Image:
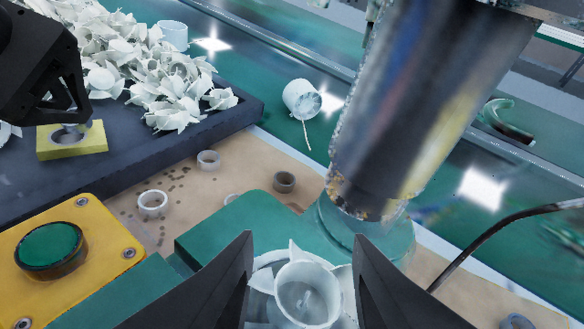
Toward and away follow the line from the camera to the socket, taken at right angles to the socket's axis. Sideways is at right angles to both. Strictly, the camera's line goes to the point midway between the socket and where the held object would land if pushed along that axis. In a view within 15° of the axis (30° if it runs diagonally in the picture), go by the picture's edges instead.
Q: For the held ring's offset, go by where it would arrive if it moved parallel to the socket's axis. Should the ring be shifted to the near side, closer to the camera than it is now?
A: Yes

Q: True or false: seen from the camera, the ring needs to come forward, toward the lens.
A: True

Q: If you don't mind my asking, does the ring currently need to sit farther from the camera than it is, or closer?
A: closer

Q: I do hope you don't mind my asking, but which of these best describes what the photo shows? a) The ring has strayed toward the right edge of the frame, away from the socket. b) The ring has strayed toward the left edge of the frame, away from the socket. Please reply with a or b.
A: a

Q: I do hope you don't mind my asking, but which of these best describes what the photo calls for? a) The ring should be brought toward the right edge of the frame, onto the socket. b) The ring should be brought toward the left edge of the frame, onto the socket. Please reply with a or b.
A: b

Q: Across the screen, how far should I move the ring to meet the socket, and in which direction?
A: 10.2 mm to the left

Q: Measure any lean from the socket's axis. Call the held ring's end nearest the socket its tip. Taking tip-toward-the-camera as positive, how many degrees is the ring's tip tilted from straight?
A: -9 degrees

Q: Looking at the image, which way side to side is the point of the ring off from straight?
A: Right

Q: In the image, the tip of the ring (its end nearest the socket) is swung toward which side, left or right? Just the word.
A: right
